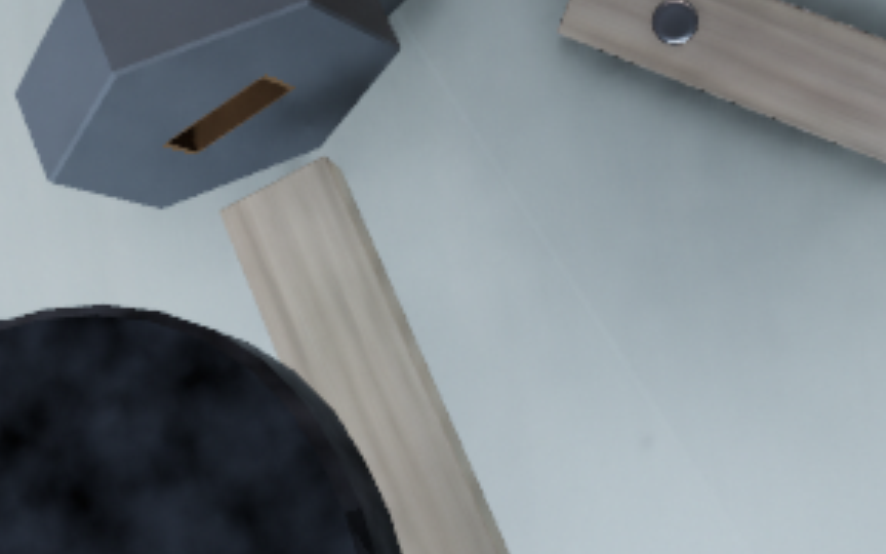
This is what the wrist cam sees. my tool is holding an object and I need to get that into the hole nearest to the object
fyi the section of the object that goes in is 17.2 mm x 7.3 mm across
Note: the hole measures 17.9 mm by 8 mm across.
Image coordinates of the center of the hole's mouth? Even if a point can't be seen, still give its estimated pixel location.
(228, 116)
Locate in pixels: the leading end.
(279, 188)
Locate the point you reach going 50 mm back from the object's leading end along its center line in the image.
(419, 517)
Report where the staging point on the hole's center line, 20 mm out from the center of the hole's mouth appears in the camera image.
(280, 234)
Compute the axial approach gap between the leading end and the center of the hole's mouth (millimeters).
14.8 mm
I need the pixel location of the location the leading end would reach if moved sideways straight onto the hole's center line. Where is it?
(266, 203)
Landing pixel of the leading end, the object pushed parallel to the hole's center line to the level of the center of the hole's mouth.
(241, 100)
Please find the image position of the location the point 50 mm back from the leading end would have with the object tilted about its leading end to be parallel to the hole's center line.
(422, 516)
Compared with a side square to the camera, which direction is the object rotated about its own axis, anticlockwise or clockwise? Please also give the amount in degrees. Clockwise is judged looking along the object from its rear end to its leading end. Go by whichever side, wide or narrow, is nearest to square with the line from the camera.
anticlockwise, 13 degrees
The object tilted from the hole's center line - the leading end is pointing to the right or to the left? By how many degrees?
0 degrees
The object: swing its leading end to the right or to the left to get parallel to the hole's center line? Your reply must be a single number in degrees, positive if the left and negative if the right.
0
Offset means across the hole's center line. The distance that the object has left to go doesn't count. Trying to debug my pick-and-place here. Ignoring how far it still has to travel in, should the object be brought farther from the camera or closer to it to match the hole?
Farther
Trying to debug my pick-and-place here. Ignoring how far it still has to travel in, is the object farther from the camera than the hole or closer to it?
Closer
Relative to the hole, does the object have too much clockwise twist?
Yes.
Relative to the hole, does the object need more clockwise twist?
No.
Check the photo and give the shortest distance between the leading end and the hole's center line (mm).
4.0 mm
